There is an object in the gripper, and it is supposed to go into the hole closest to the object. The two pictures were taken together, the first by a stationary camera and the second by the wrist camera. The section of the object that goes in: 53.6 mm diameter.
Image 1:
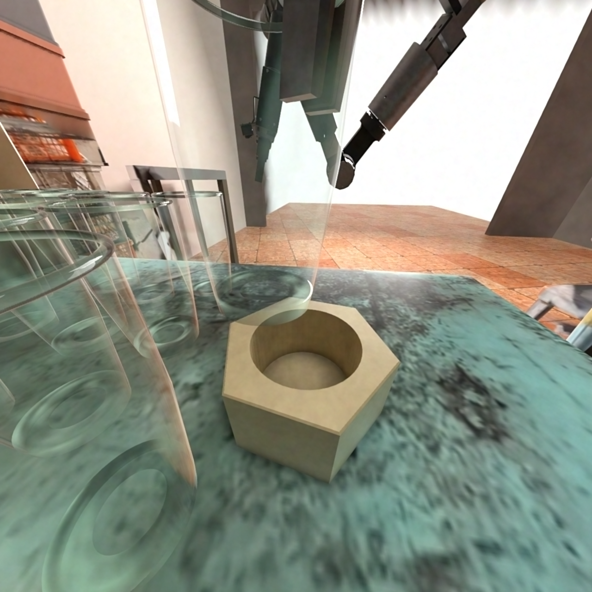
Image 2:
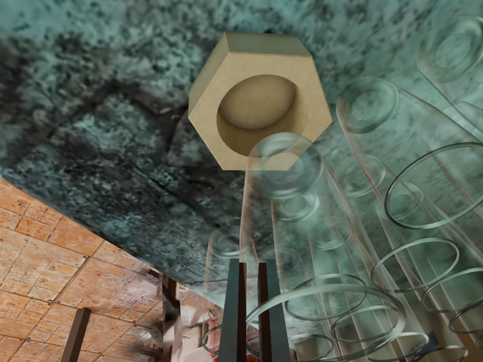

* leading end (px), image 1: [265, 299]
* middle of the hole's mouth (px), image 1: [305, 339]
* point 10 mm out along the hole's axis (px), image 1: [306, 325]
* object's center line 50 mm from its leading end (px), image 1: [261, 187]
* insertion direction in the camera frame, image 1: [0.00, 0.86, 0.51]
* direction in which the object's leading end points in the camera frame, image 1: [-0.04, 0.88, 0.47]
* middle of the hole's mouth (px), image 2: [262, 119]
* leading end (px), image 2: [282, 163]
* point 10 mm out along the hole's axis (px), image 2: [265, 127]
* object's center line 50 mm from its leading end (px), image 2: [296, 221]
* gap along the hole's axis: 21.9 mm
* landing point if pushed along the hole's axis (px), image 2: [276, 144]
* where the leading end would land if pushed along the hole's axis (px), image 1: [268, 332]
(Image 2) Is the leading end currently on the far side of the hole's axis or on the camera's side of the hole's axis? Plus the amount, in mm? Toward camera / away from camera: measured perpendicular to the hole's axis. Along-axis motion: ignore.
far side, 21.3 mm
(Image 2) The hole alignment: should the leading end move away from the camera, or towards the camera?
towards
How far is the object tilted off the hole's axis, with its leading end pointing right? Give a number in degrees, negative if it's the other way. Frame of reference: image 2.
3
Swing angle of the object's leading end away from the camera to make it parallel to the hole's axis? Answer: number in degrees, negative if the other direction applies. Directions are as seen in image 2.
-1
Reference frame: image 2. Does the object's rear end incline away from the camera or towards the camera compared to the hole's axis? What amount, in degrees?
towards, 1 degree
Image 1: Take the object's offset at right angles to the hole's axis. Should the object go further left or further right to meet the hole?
right
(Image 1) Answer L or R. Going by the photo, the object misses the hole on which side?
L
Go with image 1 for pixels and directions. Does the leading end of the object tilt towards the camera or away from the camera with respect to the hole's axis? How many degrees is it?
towards, 2 degrees
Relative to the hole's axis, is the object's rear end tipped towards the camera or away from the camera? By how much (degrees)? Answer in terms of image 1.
away, 2 degrees
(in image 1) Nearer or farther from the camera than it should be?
farther
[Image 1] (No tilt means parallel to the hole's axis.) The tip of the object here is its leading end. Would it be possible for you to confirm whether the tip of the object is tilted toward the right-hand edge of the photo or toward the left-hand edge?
It is tilted toward the left-hand edge.
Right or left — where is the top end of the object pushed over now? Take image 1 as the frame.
It is pushed over to the right.
